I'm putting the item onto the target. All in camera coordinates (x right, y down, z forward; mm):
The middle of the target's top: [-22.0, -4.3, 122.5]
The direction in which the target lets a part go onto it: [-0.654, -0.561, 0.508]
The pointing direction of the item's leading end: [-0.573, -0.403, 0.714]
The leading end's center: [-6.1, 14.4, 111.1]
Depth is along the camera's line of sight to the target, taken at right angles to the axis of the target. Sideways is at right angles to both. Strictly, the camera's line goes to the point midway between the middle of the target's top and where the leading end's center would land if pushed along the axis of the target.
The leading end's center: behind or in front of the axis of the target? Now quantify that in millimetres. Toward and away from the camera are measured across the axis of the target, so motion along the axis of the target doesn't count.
behind, 3.0 mm

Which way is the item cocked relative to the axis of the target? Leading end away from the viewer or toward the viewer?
away

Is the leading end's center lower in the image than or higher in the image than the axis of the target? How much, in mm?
lower, 3.5 mm

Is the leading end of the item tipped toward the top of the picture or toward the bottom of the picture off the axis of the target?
down
